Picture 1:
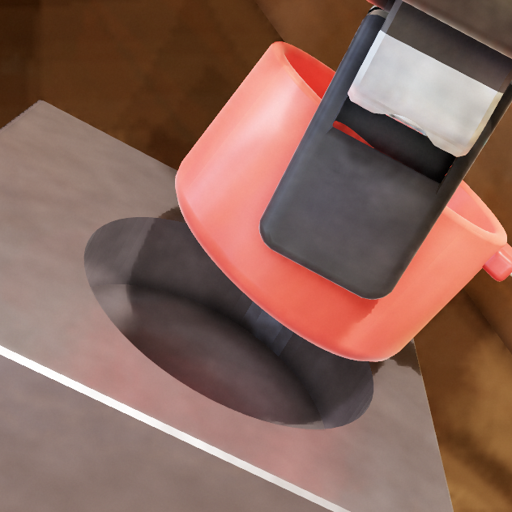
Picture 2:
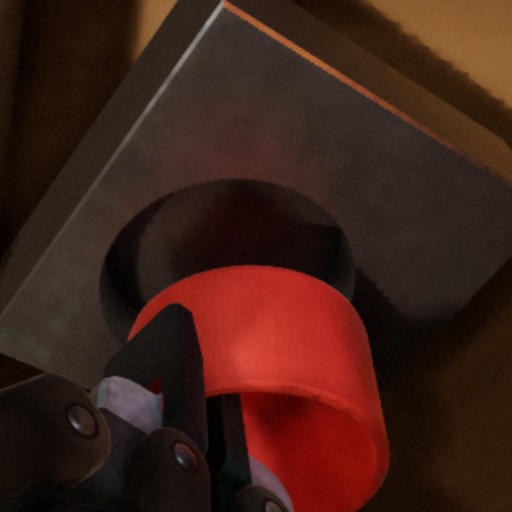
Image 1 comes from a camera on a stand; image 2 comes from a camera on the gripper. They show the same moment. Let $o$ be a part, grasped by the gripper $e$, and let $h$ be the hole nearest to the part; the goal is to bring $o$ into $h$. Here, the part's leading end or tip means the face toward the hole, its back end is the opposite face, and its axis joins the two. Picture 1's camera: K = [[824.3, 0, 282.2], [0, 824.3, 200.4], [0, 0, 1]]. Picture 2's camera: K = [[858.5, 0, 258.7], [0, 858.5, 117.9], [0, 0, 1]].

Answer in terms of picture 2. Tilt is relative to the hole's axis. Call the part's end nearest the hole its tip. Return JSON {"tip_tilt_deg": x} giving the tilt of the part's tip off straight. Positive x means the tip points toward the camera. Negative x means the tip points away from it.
{"tip_tilt_deg": 8}

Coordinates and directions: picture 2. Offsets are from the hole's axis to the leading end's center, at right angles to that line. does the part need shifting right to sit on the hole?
no

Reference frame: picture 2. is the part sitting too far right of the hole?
yes

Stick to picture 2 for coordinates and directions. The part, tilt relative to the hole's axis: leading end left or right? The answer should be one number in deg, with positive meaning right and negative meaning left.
5

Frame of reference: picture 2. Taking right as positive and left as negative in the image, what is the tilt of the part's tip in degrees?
5°

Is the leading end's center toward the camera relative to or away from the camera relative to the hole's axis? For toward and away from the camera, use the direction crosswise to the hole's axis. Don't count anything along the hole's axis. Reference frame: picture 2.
Away

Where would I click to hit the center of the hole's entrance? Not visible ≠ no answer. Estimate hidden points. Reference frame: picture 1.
(235, 310)

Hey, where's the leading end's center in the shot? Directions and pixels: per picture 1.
(281, 264)

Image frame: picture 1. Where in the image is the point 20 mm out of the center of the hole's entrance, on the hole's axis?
(289, 220)

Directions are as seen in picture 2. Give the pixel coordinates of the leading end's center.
(247, 341)

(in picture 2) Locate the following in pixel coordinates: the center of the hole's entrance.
(229, 288)

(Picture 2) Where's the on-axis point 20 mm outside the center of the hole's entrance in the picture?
(237, 350)

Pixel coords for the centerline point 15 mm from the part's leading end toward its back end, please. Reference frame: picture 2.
(249, 399)

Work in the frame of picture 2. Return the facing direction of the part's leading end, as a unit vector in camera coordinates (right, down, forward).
[-0.03, -0.59, 0.81]

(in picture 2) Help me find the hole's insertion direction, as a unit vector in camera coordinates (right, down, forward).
[-0.11, -0.45, 0.88]

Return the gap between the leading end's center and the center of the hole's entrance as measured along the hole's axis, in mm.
9.2

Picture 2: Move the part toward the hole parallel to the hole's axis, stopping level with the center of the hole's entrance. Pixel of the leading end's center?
(243, 313)

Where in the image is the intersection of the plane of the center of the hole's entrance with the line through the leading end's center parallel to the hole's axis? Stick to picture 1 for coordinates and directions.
(258, 303)
